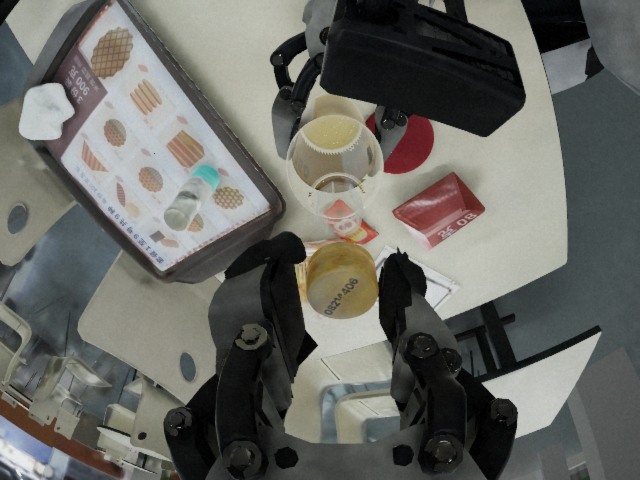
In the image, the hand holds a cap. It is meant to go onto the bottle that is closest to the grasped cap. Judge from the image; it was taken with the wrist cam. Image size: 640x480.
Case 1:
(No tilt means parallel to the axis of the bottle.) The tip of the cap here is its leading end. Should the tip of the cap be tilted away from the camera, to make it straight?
No
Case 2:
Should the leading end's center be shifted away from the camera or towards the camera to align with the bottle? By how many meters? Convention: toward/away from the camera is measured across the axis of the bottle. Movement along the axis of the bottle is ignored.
towards, 0.0117 m
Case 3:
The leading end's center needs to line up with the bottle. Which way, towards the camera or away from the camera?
towards
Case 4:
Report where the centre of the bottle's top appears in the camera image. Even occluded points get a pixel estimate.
(339, 216)
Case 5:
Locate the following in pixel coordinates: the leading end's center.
(341, 269)
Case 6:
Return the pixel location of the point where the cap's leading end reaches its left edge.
(307, 270)
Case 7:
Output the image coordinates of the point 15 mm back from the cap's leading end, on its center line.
(342, 293)
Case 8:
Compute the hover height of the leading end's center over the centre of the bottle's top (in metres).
0.0237 m
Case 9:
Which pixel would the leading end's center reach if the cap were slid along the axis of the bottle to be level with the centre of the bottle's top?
(339, 236)
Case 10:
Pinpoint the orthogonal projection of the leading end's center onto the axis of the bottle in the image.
(341, 247)
